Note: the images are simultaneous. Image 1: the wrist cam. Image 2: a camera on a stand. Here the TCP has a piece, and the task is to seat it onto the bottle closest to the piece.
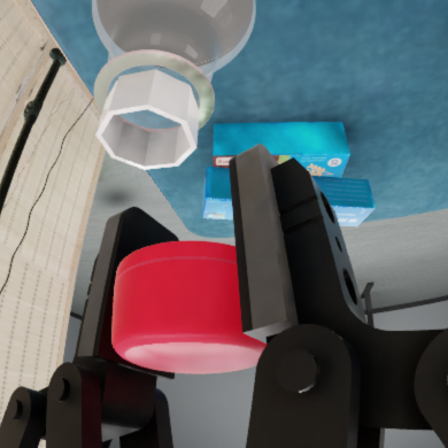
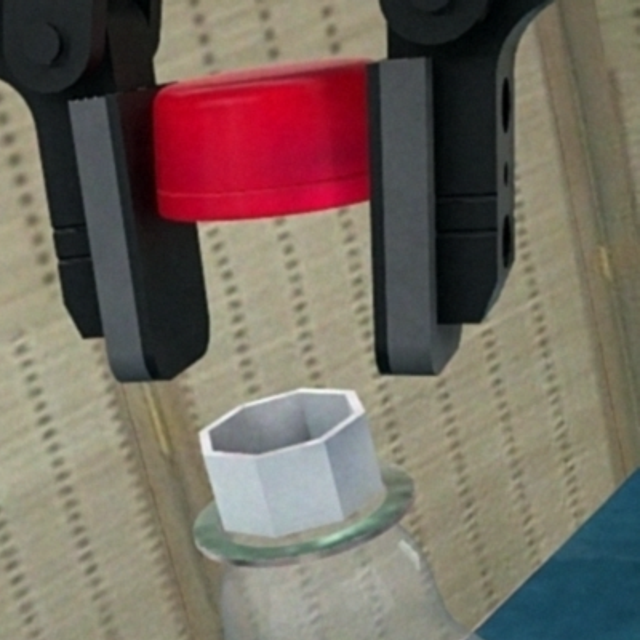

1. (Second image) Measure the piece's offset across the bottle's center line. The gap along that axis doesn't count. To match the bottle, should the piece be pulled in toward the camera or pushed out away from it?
Pushed out
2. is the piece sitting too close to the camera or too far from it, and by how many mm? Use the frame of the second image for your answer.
too close to the camera, 11.9 mm
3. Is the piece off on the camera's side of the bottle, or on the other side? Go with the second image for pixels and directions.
the camera's side
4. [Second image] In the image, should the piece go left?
Yes
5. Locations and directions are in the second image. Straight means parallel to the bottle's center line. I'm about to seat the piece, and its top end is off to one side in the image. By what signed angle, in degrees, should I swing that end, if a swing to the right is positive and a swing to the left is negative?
-9°
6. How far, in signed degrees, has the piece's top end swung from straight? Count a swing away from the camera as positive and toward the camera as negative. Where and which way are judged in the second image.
+4°
